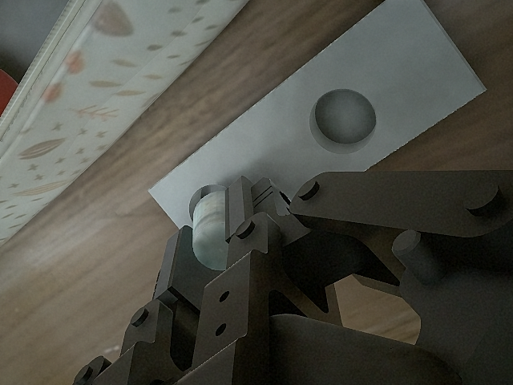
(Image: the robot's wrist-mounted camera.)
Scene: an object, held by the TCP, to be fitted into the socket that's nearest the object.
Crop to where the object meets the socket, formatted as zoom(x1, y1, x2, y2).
zoom(130, 120, 300, 290)
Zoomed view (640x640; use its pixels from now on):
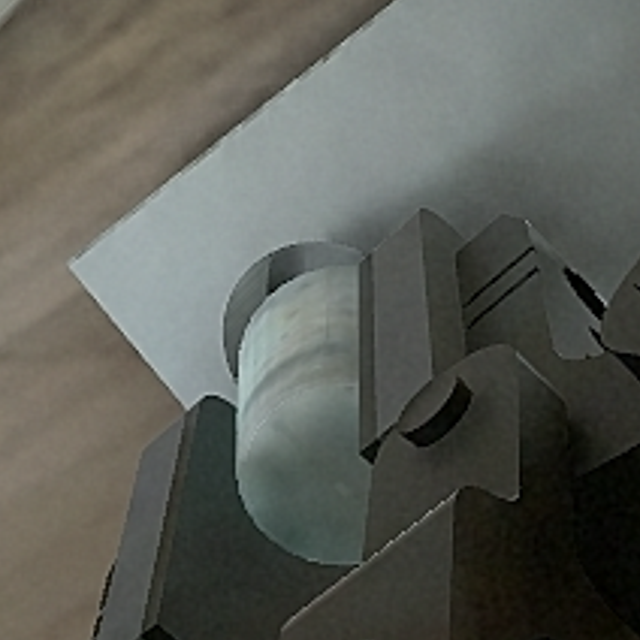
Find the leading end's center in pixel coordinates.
[349, 368]
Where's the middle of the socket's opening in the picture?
[328, 347]
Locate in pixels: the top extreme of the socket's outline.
[325, 242]
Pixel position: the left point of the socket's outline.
[222, 337]
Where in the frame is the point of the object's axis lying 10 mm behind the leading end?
[346, 418]
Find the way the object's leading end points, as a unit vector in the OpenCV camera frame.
[-0.04, -0.36, 0.93]
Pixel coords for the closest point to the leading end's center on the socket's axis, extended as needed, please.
[296, 385]
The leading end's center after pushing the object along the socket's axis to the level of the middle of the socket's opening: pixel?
[378, 330]
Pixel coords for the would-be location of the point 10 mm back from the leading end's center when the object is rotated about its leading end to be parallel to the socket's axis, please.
[312, 415]
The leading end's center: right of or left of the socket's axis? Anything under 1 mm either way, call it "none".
Right
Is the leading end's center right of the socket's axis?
Yes
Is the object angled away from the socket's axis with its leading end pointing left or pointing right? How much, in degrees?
16° left
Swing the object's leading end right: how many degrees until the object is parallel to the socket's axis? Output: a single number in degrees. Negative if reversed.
16
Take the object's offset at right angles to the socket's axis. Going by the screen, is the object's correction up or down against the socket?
The correction is down on the screen.
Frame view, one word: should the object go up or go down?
down
